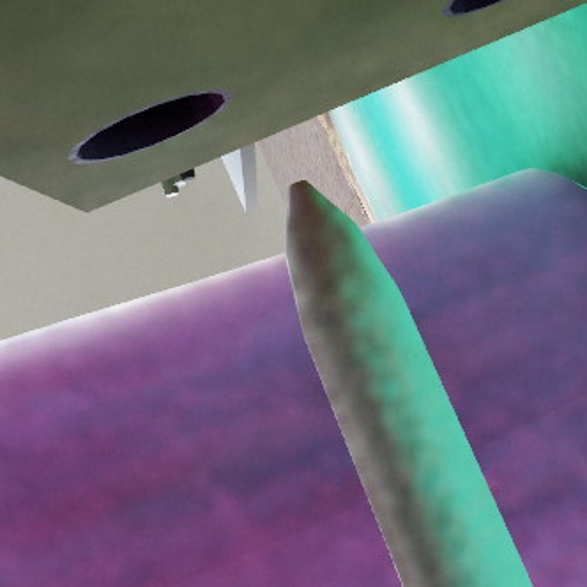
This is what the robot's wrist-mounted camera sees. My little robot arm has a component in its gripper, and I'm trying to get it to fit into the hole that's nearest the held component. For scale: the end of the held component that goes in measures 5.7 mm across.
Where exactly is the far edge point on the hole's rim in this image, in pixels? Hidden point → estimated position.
(163, 140)
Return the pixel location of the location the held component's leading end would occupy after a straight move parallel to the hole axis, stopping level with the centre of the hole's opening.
(257, 93)
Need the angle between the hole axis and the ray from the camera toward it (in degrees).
77°
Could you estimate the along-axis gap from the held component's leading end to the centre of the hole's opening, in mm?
6 mm
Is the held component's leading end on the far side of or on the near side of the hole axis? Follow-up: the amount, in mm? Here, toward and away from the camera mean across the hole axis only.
far side, 2 mm
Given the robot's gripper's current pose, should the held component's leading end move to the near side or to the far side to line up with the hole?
near side
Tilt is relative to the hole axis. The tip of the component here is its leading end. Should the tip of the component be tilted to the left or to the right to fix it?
The tip should be tilted to the left.
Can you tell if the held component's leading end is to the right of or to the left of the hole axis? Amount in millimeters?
right, 6 mm
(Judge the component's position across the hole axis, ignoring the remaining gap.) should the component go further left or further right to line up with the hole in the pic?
further left
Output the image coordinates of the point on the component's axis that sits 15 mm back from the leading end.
(405, 441)
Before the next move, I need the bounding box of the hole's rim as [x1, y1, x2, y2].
[77, 93, 224, 160]
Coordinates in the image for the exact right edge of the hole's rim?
(225, 97)
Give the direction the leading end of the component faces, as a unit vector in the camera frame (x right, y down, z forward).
[-0.37, -0.86, 0.36]
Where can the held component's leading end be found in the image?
(297, 185)
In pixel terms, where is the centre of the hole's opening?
(152, 127)
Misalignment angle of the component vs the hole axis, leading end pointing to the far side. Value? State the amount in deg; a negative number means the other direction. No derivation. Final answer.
13
